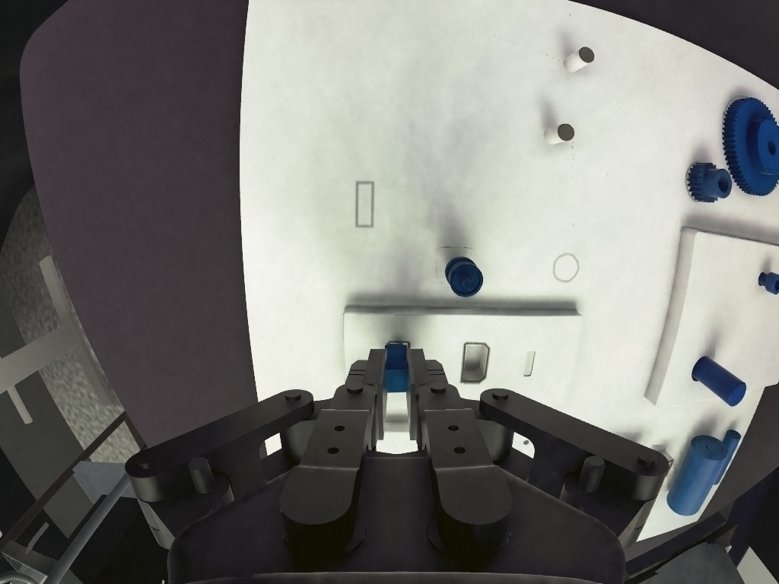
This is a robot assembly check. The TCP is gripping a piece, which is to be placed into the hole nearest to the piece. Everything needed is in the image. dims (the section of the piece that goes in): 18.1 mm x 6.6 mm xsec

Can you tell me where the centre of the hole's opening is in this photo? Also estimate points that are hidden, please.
(398, 362)

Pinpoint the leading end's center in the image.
(397, 362)

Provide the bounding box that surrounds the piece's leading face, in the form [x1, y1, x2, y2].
[388, 342, 405, 380]

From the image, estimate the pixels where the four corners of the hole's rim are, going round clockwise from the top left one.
(389, 342), (407, 343), (406, 381), (388, 381)

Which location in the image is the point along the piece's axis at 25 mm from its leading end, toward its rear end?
(398, 380)

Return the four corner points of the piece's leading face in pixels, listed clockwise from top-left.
(388, 343), (402, 342), (405, 379), (391, 380)

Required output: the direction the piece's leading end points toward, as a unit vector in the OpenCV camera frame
[0.01, -0.10, 0.99]

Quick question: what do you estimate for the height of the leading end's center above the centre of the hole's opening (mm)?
5 mm

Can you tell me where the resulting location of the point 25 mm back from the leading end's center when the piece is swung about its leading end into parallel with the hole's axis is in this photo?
(397, 390)

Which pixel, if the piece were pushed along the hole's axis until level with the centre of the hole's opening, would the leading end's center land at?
(397, 357)

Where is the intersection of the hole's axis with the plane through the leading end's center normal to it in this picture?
(398, 367)

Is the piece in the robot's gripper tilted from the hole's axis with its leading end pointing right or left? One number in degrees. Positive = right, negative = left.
0

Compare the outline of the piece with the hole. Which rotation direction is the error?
Counterclockwise

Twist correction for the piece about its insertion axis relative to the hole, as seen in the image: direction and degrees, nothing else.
clockwise 6°

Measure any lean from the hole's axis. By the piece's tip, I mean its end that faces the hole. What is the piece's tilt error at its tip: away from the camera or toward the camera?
The tip is off by 10° away from the camera.

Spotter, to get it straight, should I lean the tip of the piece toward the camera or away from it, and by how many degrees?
Toward the camera, 10°

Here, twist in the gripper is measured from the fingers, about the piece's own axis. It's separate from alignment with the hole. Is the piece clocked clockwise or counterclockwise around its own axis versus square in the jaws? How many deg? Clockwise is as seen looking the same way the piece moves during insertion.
counterclockwise, 4°

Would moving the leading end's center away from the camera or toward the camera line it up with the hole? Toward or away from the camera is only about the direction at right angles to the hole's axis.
away
